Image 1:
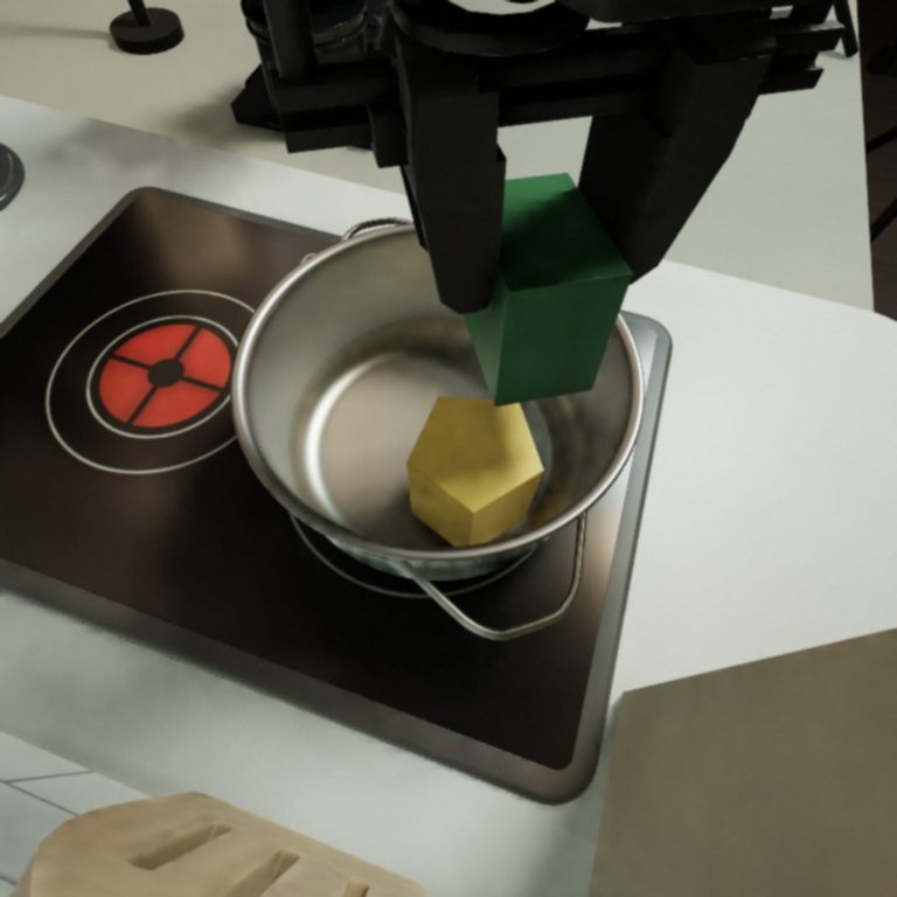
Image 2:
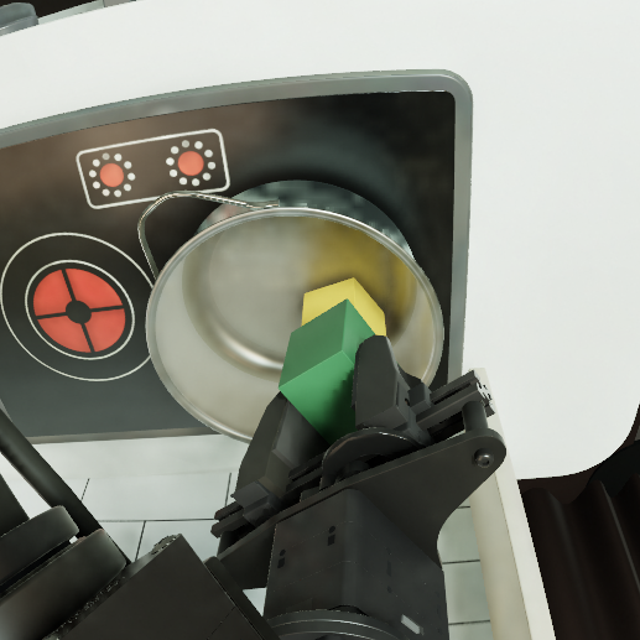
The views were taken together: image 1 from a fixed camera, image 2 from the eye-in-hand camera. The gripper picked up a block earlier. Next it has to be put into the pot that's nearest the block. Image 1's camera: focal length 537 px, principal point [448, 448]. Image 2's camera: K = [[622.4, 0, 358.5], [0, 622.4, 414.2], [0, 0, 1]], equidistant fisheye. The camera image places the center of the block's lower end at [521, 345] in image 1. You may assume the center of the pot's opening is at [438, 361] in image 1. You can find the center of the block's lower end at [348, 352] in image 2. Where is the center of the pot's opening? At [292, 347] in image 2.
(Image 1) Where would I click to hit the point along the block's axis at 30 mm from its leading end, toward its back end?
[537, 250]

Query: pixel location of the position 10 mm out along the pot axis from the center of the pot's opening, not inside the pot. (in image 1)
[438, 339]

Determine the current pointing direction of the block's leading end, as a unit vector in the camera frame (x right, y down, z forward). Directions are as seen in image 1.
[-0.01, 0.56, 0.83]

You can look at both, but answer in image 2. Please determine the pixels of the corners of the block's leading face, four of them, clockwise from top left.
[290, 332], [347, 297], [405, 372], [350, 402]

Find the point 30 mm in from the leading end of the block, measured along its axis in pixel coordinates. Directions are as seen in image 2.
[345, 399]

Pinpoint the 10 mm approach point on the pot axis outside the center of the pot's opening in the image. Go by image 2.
[291, 362]

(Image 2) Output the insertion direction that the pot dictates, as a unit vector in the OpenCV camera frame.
[-0.03, -0.68, 0.74]

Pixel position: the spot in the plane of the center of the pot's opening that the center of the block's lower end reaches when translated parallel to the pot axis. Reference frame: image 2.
[348, 334]

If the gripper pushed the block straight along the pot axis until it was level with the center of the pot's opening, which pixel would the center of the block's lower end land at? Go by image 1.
[516, 371]

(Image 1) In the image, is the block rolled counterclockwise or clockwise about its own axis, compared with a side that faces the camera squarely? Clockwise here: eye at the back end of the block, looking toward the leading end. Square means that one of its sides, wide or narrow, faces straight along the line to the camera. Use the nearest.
Counterclockwise

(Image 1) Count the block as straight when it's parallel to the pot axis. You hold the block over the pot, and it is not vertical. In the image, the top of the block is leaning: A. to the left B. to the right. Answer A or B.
A

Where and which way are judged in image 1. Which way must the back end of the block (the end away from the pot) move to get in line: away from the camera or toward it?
Toward it

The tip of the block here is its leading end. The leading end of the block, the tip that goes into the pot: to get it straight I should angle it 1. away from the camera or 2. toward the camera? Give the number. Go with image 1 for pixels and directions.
1

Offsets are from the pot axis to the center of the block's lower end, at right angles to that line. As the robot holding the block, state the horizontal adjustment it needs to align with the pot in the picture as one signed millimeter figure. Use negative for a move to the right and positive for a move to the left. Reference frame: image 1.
+22.9 mm

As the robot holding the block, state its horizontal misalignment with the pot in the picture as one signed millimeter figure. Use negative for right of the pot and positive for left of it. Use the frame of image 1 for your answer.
-22.9 mm
